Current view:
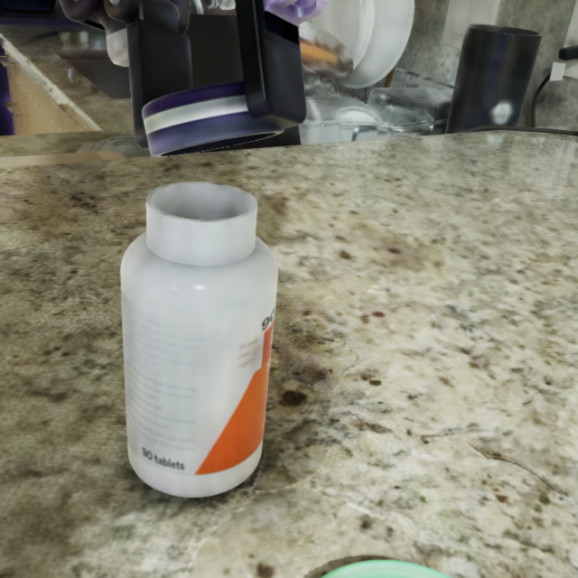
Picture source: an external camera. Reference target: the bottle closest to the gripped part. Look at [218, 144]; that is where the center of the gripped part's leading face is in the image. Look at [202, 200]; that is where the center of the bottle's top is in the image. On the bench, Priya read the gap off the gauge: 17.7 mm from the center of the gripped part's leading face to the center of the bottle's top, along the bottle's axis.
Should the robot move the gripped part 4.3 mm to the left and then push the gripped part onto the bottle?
Not yet. Swing the gripped part's back end 14 deg to the right and 20 deg toward the viewer, pivoting on its leading end. Then make that move, and guide it straight on.
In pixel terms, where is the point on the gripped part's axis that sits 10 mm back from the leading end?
[211, 110]
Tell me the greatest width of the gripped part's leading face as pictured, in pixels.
136
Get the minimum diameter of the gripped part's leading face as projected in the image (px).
9
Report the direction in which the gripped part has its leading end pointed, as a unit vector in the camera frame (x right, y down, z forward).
[0.19, 0.97, 0.18]
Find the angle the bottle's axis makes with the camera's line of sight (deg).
69
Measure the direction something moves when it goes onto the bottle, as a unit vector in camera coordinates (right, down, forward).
[-0.09, 0.87, 0.48]
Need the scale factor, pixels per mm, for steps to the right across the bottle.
3.3
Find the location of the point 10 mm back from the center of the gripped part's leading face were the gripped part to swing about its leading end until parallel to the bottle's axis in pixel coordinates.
[220, 110]
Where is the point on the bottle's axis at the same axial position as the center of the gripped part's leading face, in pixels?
[204, 143]
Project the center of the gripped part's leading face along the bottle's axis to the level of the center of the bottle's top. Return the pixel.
[216, 200]
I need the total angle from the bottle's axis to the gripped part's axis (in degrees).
24
